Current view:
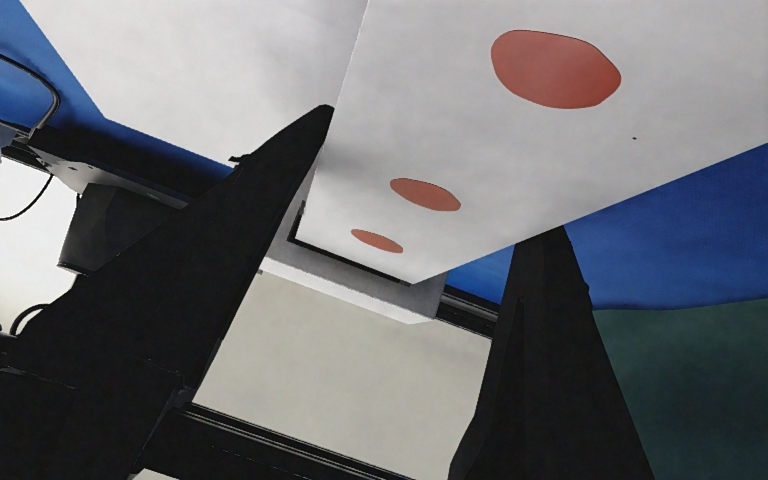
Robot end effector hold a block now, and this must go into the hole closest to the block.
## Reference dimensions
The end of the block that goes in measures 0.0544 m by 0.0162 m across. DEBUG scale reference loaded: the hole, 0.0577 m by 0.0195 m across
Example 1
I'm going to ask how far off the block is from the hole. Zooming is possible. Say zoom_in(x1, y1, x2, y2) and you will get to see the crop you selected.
zoom_in(130, 20, 490, 380)
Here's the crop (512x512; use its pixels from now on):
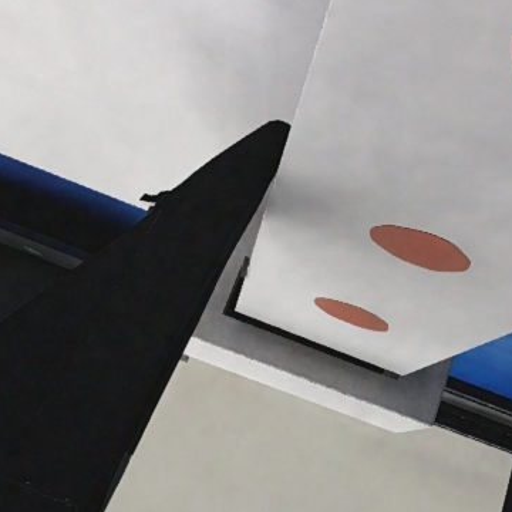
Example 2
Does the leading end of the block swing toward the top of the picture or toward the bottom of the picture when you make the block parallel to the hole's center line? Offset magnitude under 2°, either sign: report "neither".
neither
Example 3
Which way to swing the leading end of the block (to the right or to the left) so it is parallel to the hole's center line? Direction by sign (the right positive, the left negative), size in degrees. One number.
0
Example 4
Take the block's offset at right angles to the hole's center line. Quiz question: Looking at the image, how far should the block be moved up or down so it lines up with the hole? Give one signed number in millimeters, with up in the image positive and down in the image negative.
+1.1 mm
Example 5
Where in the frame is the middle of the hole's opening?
[321, 318]
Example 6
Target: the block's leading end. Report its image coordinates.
[329, 319]
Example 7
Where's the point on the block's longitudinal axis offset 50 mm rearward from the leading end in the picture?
[364, 283]
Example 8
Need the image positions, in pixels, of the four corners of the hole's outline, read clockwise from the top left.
[245, 255], [416, 323], [397, 380], [222, 313]
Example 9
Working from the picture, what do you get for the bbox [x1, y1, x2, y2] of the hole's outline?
[222, 255, 416, 380]
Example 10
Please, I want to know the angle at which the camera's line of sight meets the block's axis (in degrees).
14°
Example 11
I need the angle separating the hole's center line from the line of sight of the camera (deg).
14°
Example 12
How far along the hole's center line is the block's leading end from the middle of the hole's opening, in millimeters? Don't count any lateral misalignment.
Can't tell exactly from nearly end-on: roughly 0 to 23 mm. A side view would settle it.
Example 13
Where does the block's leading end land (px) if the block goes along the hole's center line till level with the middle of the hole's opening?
[326, 322]
